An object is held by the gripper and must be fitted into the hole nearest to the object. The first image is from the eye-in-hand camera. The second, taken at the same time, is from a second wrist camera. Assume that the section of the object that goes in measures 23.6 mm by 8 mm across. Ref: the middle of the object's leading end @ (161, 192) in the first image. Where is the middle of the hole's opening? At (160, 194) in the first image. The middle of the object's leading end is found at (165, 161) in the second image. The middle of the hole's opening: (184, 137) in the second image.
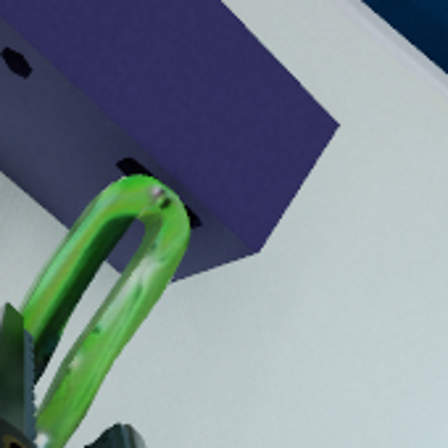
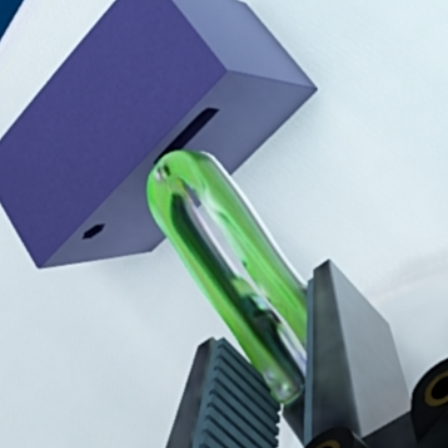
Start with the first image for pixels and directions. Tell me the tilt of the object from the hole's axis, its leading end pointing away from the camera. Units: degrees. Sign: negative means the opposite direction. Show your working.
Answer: Leading end at (161, 192)
30 mm back along its center line: (91, 299)
If it were straight, that would be at (88, 300)
The difference has a component of 2.8 px closer to the camera
At about 1.67 px/mm, that's 2.8 / 1.67 = 1.7 mm
Its tail end leans asin(1.7 / 30) = 3° that way, so its leading end points farther from the camera
Answer: +3
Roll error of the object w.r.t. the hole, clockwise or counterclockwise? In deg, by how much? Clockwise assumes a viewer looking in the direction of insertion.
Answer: 4° counterclockwise
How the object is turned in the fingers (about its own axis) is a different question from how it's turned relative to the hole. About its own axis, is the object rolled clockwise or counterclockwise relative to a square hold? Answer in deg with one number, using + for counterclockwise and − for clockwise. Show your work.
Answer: Across its leading end, its midline runs from (142, 175) to (181, 208)
Square in the fingers, that would run from (144, 173) to (179, 209)
So it's rolled about 10° counterclockwise
Answer: +10
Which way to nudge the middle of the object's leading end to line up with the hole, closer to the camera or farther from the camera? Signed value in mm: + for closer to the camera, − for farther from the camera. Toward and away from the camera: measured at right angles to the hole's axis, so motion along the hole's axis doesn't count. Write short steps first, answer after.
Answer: The first image: leading end at (161, 192), hole at (160, 194)
The second image: leading end at (165, 161), hole at (184, 137)
Let g be the gap along the axis, d the offset away from the first image's camera, and s the offset to the right in the first image
s ≈ 0.1 mm
In the first image it looks -0.6 mm out along the axis: 0.88 g + 0.48 d = -0.6
In the second image it looks -7.8 mm across the axis (right is positive): 0.62 d + 0.78 s = -7.8
Solving: g = 6.2 mm, d = -12.7 mm
Answer: -12.7
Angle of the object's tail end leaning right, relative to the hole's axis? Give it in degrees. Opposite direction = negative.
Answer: +1
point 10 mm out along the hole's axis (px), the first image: (137, 226)
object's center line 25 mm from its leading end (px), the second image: (216, 237)
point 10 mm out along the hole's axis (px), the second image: (204, 164)
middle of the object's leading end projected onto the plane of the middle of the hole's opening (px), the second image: (152, 143)
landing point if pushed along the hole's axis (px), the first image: (176, 170)
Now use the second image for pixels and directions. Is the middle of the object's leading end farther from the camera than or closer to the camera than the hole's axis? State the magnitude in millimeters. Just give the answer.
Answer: 9.9 mm closer
